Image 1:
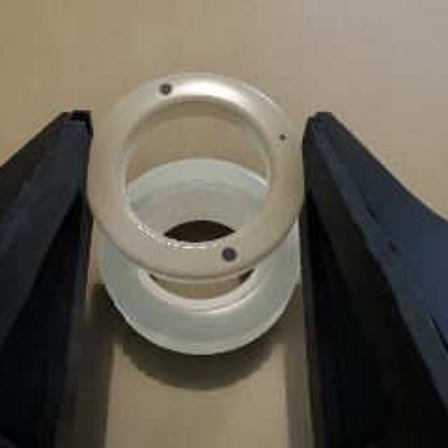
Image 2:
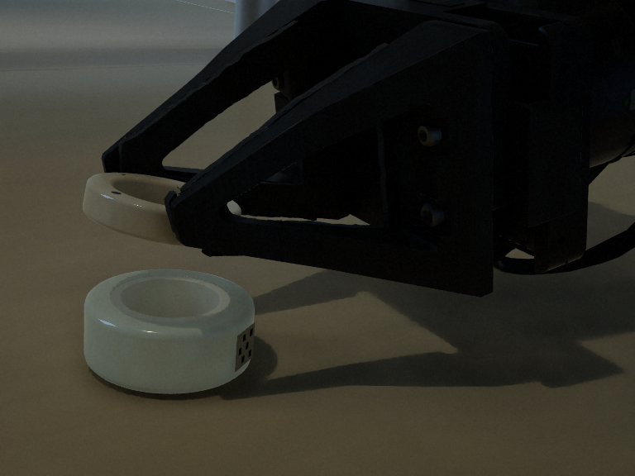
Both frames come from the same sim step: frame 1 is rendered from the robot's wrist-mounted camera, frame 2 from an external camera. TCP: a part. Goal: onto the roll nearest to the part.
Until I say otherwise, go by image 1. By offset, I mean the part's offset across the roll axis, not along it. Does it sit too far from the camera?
Yes.
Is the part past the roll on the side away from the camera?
Yes
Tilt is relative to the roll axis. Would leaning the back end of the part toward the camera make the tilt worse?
Yes
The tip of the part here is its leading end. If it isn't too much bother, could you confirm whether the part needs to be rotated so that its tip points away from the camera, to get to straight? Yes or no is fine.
No
